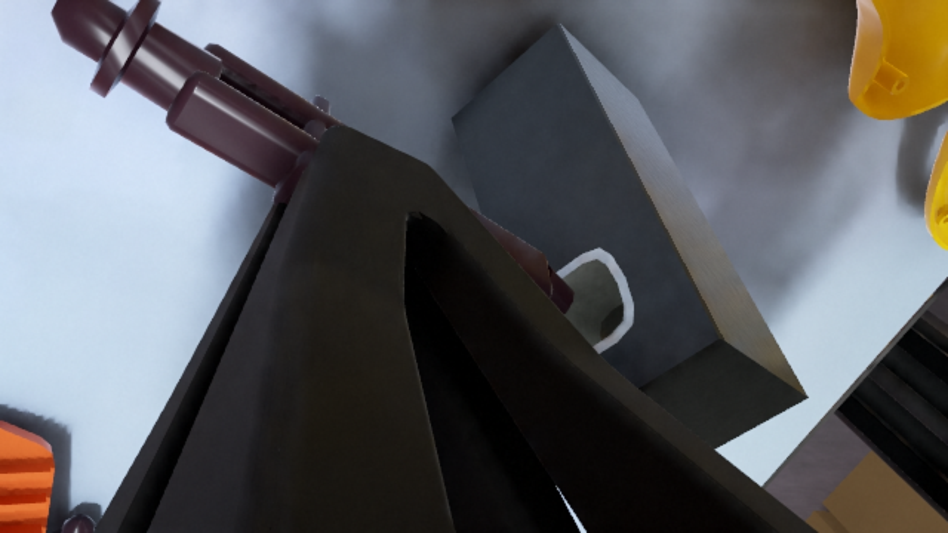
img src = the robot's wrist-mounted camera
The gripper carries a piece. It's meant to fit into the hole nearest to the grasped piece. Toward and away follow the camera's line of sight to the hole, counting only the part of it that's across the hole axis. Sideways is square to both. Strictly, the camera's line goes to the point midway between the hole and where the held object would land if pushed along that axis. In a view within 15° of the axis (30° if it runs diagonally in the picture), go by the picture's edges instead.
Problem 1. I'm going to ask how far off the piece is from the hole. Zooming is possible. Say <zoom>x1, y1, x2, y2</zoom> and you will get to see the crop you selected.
<zoom>460, 200, 680, 420</zoom>
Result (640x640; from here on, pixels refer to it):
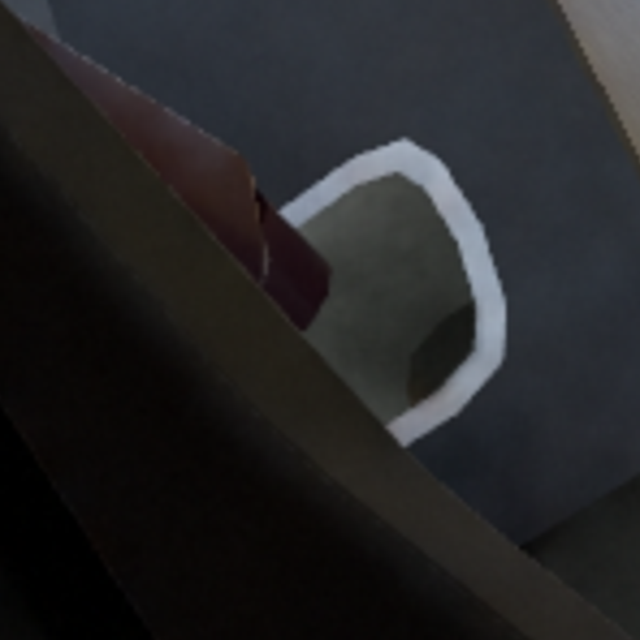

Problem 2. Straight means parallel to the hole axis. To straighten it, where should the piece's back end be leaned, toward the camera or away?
It should be leaned toward the camera.

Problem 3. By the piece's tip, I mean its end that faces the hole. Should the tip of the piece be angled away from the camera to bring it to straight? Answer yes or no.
yes

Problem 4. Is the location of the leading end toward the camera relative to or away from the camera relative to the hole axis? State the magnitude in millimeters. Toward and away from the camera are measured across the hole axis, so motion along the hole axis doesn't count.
Toward, 2.4 mm

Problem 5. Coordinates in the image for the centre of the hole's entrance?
(361, 307)

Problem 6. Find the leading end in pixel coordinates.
(288, 303)

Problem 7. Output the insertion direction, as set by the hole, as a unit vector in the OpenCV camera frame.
[0.66, 0.37, 0.66]

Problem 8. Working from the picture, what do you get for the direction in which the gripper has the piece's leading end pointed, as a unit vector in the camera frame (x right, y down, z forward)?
[0.77, 0.46, 0.44]

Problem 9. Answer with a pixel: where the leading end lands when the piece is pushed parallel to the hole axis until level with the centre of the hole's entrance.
(379, 355)
